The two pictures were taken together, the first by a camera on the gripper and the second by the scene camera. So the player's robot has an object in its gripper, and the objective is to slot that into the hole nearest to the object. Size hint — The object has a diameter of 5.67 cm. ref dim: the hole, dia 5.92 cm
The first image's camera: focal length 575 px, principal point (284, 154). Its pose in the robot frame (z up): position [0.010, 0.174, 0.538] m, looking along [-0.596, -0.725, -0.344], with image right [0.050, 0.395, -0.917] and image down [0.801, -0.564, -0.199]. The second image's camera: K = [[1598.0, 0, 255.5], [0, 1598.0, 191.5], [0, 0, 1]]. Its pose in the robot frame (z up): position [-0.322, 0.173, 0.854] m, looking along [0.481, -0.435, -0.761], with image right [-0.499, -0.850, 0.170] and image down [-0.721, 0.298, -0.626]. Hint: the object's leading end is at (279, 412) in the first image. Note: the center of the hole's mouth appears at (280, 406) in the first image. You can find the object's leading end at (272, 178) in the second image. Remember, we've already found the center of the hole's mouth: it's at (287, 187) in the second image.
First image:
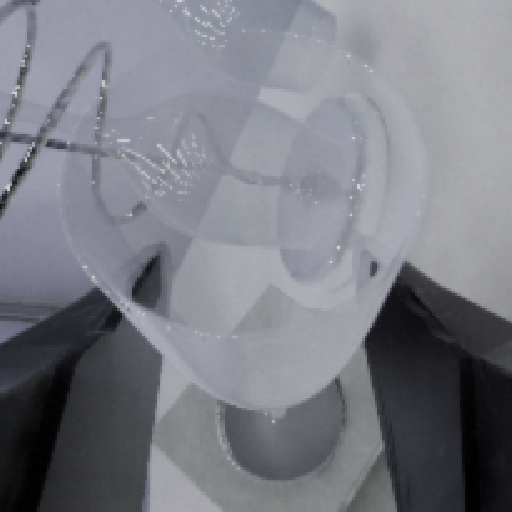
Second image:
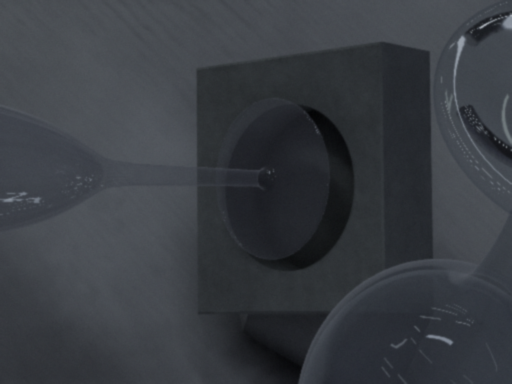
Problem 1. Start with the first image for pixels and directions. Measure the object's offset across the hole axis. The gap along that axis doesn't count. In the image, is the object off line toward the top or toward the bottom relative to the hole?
Toward the bottom
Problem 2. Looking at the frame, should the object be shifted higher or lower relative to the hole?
Higher
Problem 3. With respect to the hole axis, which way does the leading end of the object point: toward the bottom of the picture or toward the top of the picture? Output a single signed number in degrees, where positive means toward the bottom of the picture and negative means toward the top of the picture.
-2
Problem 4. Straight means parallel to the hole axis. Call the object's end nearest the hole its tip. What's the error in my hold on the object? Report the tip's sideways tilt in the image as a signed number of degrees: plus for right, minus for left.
-5°
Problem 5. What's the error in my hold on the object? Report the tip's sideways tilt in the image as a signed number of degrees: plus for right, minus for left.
-5°
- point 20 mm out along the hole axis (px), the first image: (275, 395)
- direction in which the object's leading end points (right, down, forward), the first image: [0.02, 0.56, 0.83]
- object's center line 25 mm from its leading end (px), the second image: (220, 177)
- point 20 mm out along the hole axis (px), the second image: (250, 184)
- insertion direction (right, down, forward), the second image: [0.65, 0.05, 0.75]
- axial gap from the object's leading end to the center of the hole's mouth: 5 mm
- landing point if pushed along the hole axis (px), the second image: (282, 179)
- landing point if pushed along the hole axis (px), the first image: (280, 415)
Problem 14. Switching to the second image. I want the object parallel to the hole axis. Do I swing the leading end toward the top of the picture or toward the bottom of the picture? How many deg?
2° down
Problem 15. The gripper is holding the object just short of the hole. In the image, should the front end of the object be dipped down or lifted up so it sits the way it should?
down
